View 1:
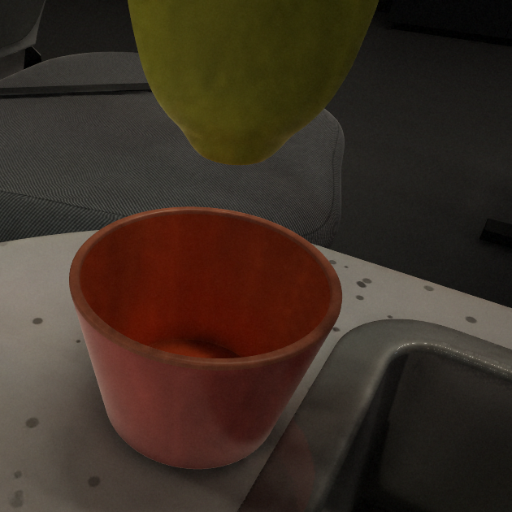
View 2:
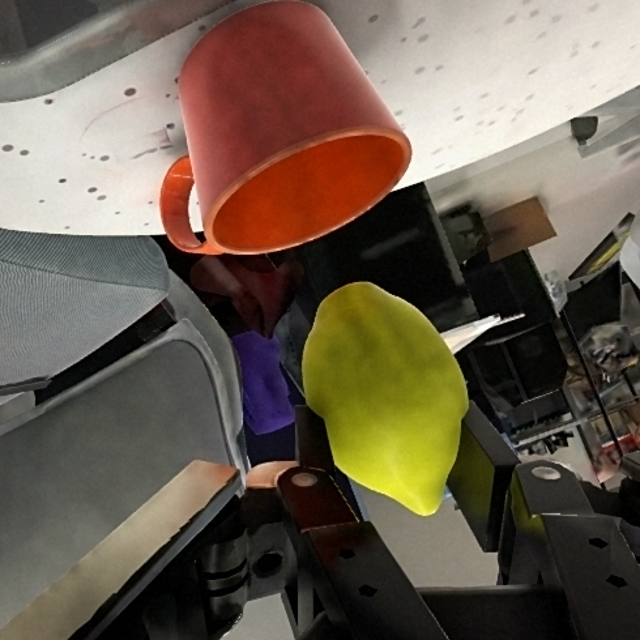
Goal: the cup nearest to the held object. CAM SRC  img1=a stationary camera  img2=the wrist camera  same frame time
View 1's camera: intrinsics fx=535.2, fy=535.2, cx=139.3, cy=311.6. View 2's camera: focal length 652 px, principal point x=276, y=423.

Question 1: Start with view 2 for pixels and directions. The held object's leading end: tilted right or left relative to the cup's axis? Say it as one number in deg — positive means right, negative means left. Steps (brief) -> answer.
Leading end at x=343, y=287
50 mm back along its center line: x=412, y=472
If it were straight, that would be at x=416, y=472
The difference has a component of 3.2 px left
At about 4.08 px/mm, that's 3.2 / 4.08 = 0.8 mm
Its rear end leans asin(0.8 / 50) = 1° that way, so its leading end points right
Answer: 1
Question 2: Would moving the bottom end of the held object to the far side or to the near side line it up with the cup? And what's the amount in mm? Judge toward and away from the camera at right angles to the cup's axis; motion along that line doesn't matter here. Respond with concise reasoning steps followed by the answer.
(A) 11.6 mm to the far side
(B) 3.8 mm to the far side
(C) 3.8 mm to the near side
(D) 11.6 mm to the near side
View 2: leading end at x=343, y=287, cup at x=308, y=201
View 1: leading end at x=235, y=158, cup at x=203, y=270
Let g be the gap along the axis, d the offset away from view 2's camera, and s the offset to the right in view 2
s ≈ 0.2 mm
In view 2 it looks 22.7 mm out along the axis: 0.92 g + 0.39 d = 22.7
In view 1 it looks 3.4 mm across the axis (right is positive): -0.91 d - 0.42 s = 3.4
Solving: g = 26.3 mm, d = -3.8 mm
Answer: B
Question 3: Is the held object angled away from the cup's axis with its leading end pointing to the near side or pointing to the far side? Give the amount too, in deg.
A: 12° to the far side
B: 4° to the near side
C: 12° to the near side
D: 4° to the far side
B
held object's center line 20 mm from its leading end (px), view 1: x=244, y=36
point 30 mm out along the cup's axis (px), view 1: x=218, y=133
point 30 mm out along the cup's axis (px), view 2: x=349, y=304
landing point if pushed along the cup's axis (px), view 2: x=307, y=195
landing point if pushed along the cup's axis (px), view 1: x=219, y=276
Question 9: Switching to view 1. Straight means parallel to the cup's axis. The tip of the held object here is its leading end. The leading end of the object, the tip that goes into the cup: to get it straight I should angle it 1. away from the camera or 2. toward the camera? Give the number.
1
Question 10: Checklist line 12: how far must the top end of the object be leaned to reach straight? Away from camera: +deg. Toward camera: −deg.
-2°
